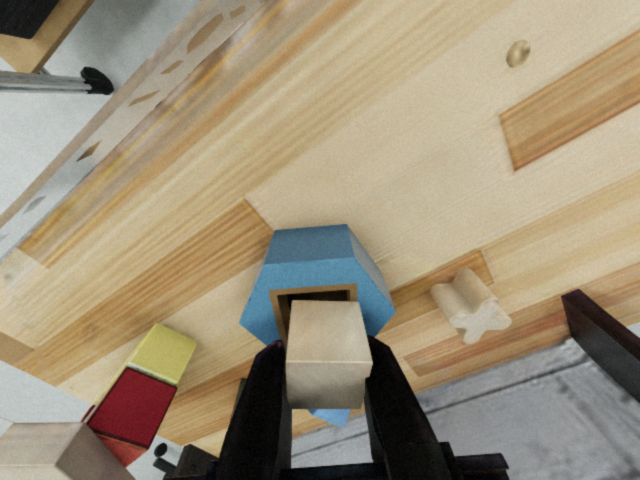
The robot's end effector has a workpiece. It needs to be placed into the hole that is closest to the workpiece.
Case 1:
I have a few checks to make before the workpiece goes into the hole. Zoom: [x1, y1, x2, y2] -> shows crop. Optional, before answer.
[240, 260, 410, 430]
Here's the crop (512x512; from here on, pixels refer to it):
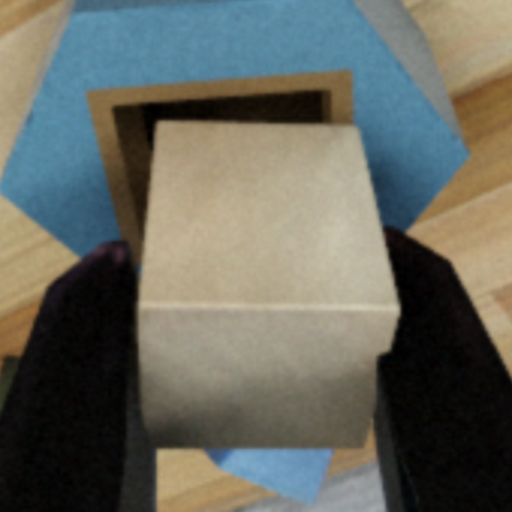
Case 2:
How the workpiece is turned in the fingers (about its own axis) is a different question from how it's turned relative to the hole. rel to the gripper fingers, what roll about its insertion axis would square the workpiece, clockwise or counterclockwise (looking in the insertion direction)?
counterclockwise
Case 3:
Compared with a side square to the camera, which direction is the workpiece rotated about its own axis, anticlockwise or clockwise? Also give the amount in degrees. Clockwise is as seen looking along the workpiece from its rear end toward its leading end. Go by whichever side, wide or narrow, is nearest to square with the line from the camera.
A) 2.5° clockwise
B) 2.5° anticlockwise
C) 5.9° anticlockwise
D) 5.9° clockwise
D
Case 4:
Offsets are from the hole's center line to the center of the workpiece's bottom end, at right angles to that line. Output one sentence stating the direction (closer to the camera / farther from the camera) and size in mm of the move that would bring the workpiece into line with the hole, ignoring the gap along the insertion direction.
Move it 3.1 mm closer to the camera.
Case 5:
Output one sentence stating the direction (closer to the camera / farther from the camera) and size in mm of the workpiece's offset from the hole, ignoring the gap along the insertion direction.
The workpiece is 3.1 mm farther from the camera.
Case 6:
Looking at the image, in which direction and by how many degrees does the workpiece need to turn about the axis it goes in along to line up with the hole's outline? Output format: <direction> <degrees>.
counterclockwise 8.6
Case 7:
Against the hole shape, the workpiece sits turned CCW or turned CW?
CW
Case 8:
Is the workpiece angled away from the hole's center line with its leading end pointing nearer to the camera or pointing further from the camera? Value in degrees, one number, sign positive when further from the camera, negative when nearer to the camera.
0.0
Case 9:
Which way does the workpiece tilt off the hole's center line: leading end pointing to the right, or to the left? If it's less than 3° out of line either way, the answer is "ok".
ok
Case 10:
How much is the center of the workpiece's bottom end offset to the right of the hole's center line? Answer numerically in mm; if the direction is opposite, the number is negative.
+3.1
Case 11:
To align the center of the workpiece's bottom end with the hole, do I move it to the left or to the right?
Left
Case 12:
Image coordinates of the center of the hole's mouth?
(230, 176)
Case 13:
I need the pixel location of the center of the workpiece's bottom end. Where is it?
(251, 192)
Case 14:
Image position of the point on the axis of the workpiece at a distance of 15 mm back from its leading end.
(255, 278)
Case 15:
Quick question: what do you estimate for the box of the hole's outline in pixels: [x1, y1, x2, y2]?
[110, 88, 336, 252]
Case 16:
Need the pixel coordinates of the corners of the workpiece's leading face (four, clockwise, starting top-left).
(156, 117), (358, 123), (334, 257), (155, 254)
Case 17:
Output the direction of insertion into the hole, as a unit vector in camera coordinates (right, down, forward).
[-0.01, -0.49, 0.87]
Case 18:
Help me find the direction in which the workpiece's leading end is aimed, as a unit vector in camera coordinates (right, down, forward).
[-0.03, -0.49, 0.87]
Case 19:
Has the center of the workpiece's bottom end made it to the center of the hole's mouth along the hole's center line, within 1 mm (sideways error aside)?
Yes
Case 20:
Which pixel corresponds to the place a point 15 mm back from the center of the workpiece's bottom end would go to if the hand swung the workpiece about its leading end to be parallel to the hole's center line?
(253, 278)
